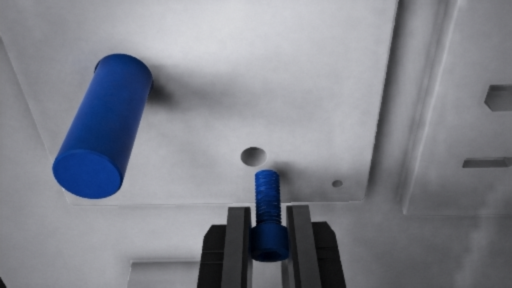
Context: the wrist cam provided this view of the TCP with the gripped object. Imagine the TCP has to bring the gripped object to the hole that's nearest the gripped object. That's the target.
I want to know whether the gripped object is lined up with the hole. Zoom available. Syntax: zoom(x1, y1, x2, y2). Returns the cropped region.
zoom(170, 130, 310, 270)
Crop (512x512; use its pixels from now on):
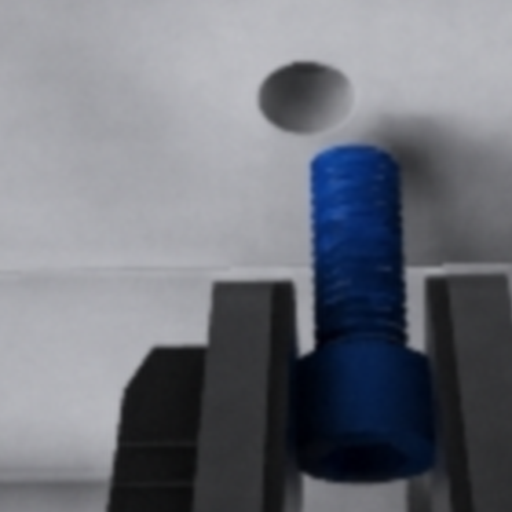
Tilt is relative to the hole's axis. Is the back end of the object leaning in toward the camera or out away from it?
away
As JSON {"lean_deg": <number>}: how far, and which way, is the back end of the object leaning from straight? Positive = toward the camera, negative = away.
{"lean_deg": -16}
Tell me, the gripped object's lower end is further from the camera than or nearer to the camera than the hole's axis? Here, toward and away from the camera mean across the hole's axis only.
further
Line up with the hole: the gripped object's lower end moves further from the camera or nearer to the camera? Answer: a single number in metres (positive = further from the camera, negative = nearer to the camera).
-0.0042
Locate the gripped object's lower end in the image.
(355, 165)
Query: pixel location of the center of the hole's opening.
(307, 99)
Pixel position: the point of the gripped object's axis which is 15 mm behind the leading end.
(360, 314)
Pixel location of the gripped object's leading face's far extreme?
(354, 187)
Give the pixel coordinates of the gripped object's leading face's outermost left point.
(309, 166)
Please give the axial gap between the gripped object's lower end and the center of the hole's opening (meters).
0.0044
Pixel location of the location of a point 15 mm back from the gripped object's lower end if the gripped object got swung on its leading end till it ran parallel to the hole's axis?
(357, 287)
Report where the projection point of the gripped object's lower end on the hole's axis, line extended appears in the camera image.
(307, 132)
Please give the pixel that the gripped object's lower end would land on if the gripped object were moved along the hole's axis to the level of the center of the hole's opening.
(354, 132)
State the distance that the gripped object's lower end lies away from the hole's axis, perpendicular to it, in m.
0.0060
